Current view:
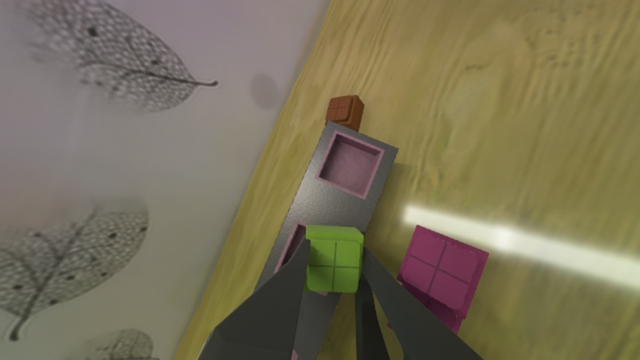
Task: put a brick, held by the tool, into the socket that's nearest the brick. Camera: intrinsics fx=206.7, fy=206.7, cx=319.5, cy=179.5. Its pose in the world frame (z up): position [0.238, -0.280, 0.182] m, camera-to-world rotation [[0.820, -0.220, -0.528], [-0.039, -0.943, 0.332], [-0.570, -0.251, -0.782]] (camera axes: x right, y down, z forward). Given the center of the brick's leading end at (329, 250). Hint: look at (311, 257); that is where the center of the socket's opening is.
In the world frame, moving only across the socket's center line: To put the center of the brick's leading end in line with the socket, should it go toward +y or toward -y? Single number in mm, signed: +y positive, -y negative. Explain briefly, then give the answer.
Move to the right ≈ -12.4 mm, along [0.82, -0.04, -0.57]
Move toward the bottom of the picture ≈ 7.0 mm, along [-0.16, -0.97, -0.17]
y: -12.4 × -0.04 + 7.0 × -0.97 = -6.3 mm
=> -6.3
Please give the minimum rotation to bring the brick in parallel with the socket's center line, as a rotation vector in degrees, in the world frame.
[-5, -3, 3]
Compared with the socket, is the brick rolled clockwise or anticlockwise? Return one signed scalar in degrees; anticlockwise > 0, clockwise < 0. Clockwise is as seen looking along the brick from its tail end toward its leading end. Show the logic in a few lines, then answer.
Across its leading end, its midline runs from (304, 249) to (354, 252)
Matched to the socket, that would run from (306, 241) to (352, 260)
So it's rolled about 19° anticlockwise
=> 19
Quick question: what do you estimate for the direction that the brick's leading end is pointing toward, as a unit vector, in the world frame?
[-0.57, 0.33, -0.75]
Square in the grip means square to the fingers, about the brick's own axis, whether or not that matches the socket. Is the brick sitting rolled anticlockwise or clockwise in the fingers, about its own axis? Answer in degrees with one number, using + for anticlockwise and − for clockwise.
9
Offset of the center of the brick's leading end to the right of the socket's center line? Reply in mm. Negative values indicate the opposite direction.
12.4
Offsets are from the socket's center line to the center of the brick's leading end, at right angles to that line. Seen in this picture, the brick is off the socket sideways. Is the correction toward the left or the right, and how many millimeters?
Toward the left, 12.4 mm
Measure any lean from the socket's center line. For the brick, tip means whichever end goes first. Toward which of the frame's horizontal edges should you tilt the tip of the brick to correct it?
Toward the bottom edge
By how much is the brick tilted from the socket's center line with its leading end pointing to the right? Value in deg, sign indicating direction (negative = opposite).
-3
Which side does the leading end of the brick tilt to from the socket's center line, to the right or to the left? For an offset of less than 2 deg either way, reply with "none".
Left
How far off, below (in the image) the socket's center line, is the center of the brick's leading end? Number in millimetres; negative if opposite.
-7.0
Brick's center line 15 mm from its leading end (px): (332, 259)
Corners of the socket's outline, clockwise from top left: (298, 223), (344, 243), (324, 292), (277, 271)
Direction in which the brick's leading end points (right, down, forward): [-0.05, 0.01, 1.00]
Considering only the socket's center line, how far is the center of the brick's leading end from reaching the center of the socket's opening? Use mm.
Hard to tell when looking along the axis: probably 0 to 15 mm. A look from the side would settle it.
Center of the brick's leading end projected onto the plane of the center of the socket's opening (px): (328, 246)
